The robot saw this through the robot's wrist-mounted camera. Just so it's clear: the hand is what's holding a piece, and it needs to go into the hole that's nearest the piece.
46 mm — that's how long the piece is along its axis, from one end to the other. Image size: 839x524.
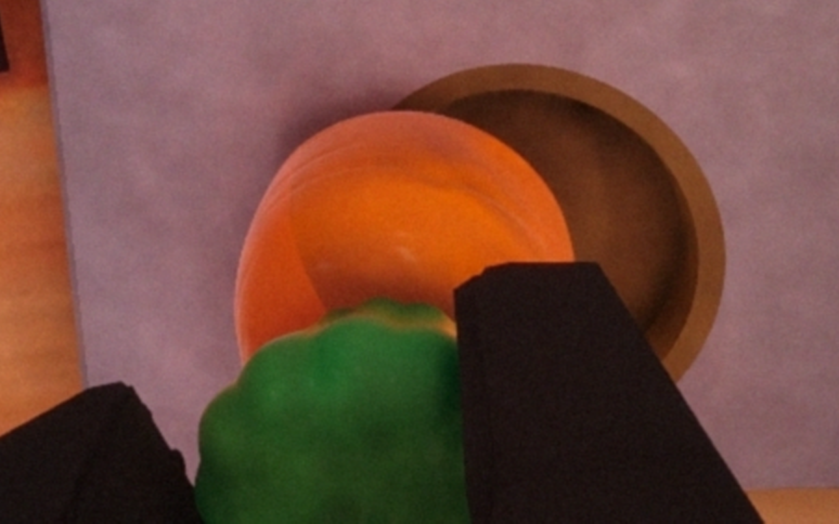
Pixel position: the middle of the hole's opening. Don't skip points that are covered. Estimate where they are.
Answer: (518,261)
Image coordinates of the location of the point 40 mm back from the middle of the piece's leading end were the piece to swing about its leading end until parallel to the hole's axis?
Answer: (381,416)
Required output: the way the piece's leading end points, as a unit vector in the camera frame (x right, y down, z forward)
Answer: [0.12, -0.31, 0.94]
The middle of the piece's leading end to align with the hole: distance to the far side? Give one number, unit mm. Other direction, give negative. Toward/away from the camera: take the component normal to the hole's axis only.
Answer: 2
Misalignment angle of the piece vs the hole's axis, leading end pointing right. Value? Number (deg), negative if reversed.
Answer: 1
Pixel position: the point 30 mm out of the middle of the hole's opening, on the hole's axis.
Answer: (534,362)
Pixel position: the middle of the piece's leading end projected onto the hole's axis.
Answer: (521,276)
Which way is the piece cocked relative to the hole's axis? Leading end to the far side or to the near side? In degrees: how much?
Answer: Near side, 9°
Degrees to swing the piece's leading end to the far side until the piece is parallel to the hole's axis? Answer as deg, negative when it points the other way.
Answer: 9
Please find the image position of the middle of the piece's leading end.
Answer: (408,259)
